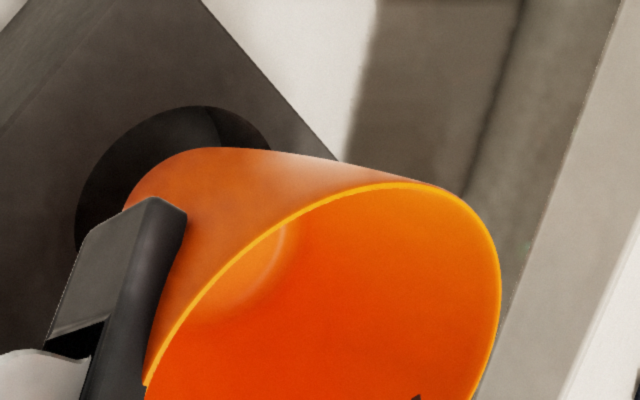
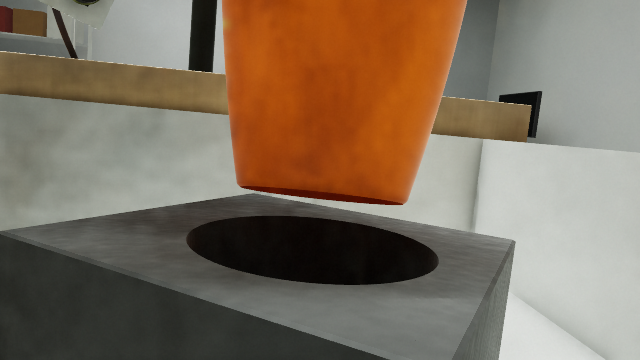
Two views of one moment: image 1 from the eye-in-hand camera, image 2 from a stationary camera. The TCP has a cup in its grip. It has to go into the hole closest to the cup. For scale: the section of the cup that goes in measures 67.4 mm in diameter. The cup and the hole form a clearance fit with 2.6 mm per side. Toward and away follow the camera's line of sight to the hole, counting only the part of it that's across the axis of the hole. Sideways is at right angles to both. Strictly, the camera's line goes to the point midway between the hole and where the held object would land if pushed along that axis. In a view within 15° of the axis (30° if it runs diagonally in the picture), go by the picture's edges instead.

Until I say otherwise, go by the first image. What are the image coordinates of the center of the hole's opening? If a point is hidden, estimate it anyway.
(191, 214)
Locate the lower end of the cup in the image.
(204, 226)
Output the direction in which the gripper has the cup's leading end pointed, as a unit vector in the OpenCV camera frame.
[-0.52, -0.33, 0.79]
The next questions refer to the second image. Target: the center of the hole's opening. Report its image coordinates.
(313, 241)
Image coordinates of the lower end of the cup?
(321, 196)
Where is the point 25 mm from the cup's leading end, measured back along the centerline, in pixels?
(330, 114)
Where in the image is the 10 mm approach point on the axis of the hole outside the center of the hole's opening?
(316, 208)
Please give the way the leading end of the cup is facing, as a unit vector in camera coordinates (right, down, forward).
[-0.10, 0.99, -0.08]
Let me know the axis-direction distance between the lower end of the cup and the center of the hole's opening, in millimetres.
13.3 mm
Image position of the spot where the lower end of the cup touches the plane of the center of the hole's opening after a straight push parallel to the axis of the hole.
(317, 239)
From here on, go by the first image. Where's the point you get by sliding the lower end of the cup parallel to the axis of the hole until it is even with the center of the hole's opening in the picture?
(183, 210)
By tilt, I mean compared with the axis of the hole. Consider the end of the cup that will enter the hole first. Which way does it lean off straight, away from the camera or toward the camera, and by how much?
Away from the camera, 10°
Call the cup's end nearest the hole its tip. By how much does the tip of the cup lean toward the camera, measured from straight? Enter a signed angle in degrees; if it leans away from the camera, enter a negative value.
-10°
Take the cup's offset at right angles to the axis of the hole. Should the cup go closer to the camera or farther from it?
Farther
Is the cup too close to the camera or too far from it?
Too close
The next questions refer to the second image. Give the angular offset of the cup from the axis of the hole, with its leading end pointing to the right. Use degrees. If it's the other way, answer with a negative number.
-1
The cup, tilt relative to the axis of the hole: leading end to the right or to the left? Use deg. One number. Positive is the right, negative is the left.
-1
